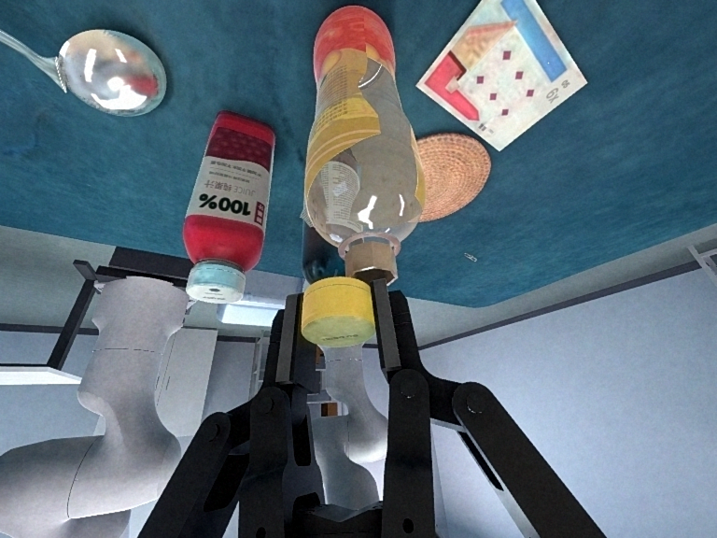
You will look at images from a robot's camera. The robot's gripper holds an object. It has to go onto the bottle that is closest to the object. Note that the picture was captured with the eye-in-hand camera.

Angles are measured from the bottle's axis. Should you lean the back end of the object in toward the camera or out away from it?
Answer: away

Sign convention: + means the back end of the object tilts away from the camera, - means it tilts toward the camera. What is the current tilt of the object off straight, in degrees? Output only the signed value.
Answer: -10.3

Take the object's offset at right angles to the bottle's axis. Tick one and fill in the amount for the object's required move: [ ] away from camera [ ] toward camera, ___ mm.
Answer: Away from camera, 7 mm

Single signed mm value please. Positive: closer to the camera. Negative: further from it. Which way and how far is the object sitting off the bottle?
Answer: 7
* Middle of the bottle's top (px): [371, 278]
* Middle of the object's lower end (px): [339, 296]
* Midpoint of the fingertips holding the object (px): [341, 308]
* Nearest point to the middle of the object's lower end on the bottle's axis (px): [373, 300]
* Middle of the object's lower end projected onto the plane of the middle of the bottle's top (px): [338, 274]
